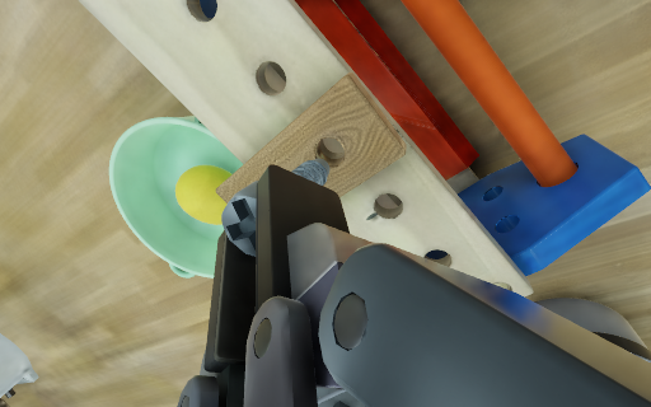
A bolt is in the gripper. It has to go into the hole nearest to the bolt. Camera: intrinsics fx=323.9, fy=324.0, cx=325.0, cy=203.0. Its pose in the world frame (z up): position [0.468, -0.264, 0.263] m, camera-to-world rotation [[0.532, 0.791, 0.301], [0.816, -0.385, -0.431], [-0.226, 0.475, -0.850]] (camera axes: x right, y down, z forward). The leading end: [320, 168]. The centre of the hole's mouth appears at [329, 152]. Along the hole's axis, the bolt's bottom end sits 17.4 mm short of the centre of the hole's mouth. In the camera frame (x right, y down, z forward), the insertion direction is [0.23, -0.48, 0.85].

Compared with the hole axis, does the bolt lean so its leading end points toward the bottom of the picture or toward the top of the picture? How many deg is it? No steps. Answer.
5 deg down
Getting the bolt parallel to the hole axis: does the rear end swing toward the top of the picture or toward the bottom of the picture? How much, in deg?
5 deg down
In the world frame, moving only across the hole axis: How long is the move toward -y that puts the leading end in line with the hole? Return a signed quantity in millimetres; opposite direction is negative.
0
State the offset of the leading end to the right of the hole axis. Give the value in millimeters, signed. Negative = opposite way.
0
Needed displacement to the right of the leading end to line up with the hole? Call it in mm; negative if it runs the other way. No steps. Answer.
0
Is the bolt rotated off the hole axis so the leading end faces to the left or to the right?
right
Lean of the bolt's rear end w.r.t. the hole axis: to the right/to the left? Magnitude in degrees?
5 deg left
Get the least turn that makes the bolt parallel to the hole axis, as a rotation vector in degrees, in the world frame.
[-2, 7, 0]
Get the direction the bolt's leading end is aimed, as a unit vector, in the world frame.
[0.13, 0.03, -0.99]
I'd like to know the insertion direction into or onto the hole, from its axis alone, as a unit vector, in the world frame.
[0.00, 0.00, -1.00]
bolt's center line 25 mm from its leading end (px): [294, 190]
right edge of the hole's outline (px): [344, 154]
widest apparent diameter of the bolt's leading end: 22 px
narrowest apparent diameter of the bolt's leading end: 19 px
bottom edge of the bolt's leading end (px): [319, 178]
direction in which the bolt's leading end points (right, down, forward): [0.32, -0.38, 0.87]
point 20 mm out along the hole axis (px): [318, 170]
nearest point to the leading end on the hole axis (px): [319, 168]
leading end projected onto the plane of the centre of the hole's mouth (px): [329, 153]
